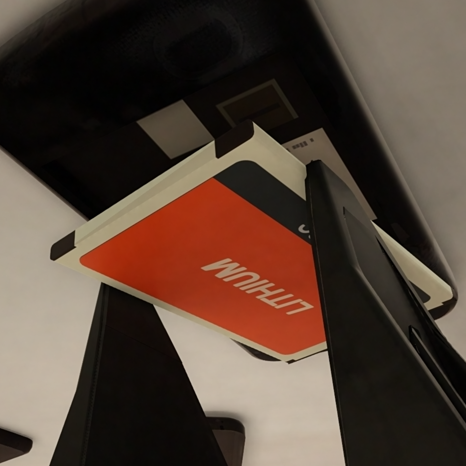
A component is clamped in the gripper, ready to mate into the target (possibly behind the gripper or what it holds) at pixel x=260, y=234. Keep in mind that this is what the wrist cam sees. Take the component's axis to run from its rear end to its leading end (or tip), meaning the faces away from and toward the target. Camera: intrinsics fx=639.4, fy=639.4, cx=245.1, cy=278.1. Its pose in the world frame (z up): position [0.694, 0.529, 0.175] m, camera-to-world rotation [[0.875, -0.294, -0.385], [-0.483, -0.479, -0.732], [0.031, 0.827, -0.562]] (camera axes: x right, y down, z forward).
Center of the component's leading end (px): [273, 269]
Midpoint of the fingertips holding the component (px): [240, 251]
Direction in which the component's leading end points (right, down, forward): [-0.08, -0.86, 0.50]
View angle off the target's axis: 52°
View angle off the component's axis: 59°
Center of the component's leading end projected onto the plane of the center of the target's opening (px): [272, 246]
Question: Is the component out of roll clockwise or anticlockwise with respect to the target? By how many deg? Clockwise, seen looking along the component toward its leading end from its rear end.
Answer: 10° anticlockwise
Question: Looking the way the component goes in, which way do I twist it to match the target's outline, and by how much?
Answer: Clockwise, 10°
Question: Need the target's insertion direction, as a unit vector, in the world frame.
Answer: [0.00, 0.00, -1.00]
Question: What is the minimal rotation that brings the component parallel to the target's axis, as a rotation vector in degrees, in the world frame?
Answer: [-5, -1, 0]
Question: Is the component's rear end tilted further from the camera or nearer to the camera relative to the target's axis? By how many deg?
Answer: 4° further
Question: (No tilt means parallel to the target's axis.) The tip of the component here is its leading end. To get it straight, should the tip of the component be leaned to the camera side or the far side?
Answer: Lean it 4° to the far side.
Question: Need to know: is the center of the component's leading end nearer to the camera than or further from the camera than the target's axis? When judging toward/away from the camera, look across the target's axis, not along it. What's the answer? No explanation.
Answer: Further
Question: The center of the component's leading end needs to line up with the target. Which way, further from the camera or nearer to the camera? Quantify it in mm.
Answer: 4.8 mm nearer
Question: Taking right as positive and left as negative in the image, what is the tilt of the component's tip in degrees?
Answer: -3°
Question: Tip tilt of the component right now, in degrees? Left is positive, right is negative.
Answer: +3°
